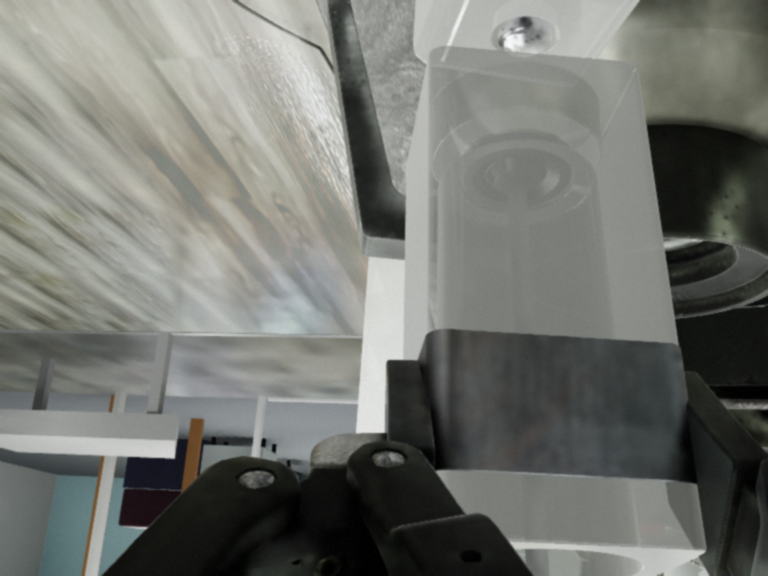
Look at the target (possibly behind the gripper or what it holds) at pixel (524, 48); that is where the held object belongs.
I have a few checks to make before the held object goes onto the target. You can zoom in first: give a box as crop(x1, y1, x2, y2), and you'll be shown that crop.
crop(330, 0, 720, 390)
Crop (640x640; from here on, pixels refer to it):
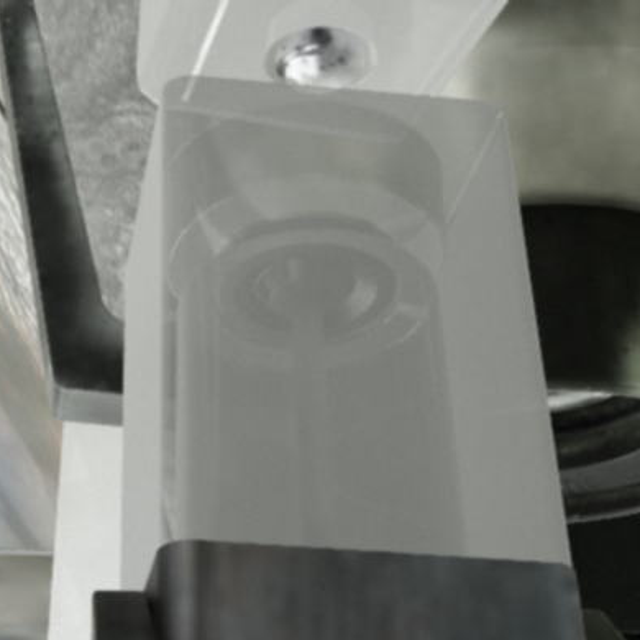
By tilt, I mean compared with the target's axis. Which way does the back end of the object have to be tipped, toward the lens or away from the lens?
Away from the lens
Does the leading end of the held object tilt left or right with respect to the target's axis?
left
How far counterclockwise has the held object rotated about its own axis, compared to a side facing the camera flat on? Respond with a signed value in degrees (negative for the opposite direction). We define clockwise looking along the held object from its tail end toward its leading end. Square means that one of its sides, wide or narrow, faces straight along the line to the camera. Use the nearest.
-14.9
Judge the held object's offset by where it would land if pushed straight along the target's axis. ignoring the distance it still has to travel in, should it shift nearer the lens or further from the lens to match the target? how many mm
nearer the lens, 6.8 mm
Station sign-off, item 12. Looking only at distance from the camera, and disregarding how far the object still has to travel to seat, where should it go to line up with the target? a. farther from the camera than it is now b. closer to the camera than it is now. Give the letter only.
b
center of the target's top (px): x=319, y=78
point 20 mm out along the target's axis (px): x=318, y=199
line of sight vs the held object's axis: 51.4°
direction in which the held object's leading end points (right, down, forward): [0.03, -0.88, 0.47]
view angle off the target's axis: 55.4°
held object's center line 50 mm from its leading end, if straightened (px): x=295, y=520
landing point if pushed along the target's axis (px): x=301, y=106
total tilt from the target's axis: 9.1°
